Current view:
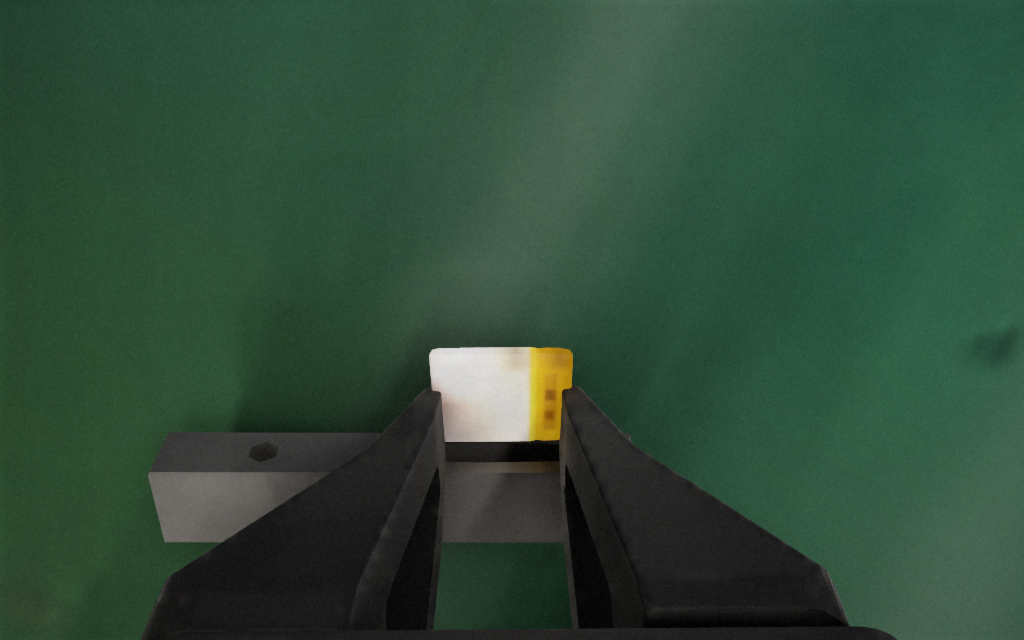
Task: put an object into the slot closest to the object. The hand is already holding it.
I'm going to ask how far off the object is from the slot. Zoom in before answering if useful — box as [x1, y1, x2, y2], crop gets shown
[370, 270, 640, 540]
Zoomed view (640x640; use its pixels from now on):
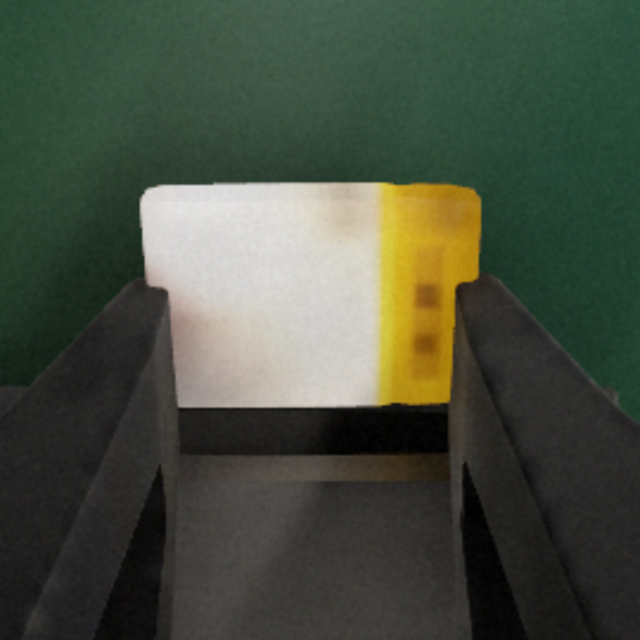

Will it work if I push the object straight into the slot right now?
Not yet. Tilt the object's back end 10.4° away from the camera, pivoting on its leading end. Then push it straight in.
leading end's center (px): (314, 399)
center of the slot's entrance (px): (308, 432)
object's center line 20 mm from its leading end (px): (310, 210)
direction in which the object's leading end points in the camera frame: [0.01, 0.75, 0.67]
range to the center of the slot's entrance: 17.0 cm
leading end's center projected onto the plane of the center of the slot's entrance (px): (314, 430)
